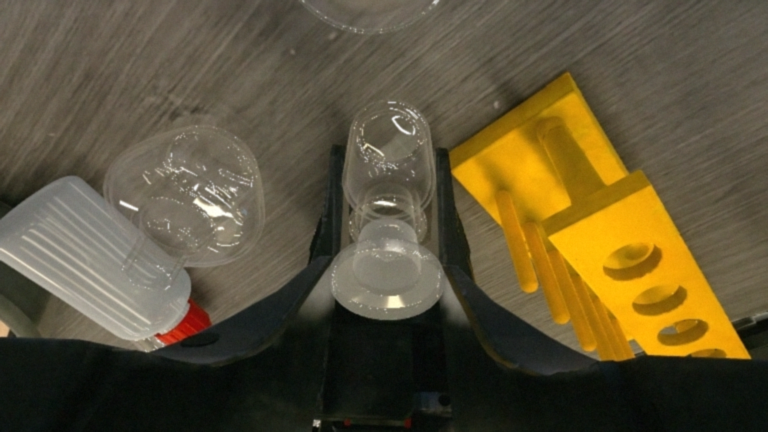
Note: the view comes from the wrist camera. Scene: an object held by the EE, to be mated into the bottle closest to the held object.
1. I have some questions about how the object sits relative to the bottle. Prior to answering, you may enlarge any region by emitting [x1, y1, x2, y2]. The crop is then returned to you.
[270, 110, 480, 320]
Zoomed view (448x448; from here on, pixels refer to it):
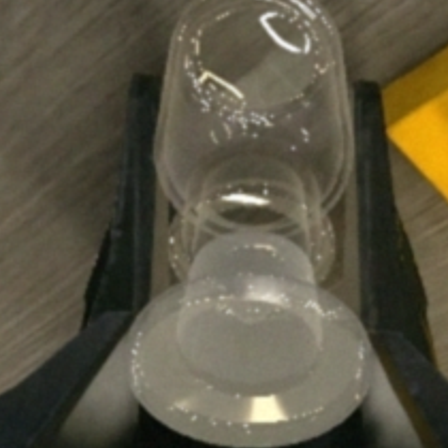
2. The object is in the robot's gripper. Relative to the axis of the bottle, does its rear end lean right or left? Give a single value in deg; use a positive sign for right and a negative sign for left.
-1
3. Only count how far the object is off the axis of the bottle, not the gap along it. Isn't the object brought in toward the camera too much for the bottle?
Yes
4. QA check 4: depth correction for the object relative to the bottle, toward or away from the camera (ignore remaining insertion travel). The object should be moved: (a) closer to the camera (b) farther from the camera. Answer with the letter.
b
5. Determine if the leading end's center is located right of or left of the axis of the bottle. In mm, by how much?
0.3 mm right
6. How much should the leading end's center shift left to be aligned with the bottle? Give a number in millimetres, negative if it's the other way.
0.3
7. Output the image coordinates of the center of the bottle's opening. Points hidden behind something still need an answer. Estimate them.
(251, 255)
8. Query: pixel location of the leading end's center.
(251, 276)
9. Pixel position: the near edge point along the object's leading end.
(253, 229)
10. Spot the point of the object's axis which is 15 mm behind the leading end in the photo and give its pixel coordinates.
(249, 340)
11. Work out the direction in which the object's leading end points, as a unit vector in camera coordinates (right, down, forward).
[0.04, -0.64, 0.77]
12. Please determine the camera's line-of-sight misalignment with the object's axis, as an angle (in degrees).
43
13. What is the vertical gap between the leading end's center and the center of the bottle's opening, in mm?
17.7
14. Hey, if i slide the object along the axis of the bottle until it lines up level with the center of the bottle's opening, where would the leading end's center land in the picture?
(253, 211)
